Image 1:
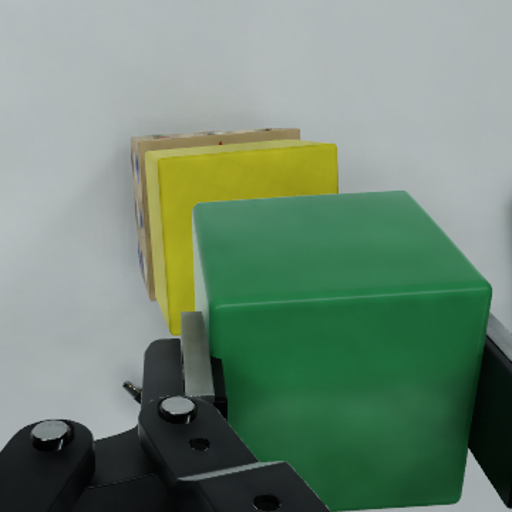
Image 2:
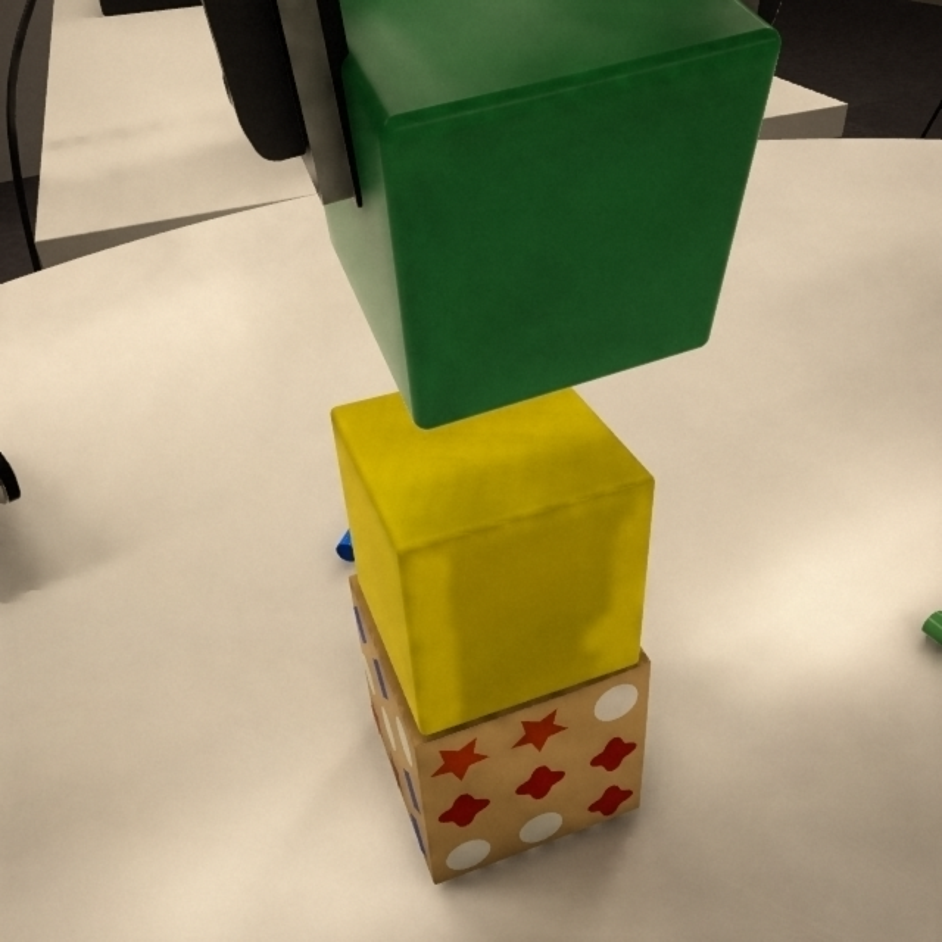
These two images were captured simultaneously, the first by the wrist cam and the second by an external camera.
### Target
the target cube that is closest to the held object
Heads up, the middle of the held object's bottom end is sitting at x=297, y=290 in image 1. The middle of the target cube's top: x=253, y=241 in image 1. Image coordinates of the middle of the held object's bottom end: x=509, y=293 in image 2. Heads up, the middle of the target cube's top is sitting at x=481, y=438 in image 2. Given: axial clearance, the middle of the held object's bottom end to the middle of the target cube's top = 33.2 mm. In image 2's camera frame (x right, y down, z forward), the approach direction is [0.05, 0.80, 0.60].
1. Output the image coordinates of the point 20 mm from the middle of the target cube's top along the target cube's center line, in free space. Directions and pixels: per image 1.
x=268, y=253

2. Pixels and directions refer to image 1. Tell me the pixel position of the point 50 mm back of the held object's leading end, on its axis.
x=346, y=412

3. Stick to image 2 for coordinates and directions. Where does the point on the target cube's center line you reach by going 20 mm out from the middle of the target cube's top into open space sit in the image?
x=477, y=348

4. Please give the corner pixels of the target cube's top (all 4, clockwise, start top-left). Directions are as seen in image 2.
x=326, y=405, x=544, y=353, x=659, y=477, x=397, y=552

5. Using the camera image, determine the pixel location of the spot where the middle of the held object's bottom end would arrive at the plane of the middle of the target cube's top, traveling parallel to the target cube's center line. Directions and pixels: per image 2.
x=513, y=454

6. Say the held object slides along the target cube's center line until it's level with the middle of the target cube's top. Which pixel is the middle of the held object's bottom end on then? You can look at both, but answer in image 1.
x=267, y=266

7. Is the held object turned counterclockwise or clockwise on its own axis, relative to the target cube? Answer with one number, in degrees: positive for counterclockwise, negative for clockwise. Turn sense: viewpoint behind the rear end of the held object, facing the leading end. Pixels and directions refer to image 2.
-1

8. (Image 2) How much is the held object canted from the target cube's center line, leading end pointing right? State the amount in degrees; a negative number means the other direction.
-1

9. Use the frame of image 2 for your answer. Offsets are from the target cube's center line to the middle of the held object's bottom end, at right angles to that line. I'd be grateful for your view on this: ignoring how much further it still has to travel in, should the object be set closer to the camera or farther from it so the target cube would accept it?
farther

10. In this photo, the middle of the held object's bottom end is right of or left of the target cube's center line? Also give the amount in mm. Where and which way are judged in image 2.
Right, 6 mm

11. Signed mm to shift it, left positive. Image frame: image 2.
6 mm

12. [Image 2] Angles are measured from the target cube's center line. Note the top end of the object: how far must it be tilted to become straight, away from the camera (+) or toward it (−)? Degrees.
15°

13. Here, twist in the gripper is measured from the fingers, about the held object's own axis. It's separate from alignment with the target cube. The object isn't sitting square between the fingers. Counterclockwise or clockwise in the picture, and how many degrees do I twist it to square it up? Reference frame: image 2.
Clockwise, 2°

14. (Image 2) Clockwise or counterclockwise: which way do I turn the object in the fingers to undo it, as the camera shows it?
clockwise

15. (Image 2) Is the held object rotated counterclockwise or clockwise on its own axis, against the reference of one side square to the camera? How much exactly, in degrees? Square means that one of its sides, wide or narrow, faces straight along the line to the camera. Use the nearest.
Counterclockwise, 23°

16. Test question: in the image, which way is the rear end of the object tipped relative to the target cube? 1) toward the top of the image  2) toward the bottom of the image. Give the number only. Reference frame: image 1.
2

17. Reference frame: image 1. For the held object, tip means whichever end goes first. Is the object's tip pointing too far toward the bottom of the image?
No

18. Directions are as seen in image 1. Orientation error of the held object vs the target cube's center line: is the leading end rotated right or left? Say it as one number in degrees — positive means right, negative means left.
3

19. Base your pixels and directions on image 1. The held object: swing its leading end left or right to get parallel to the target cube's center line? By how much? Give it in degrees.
Left, 3°
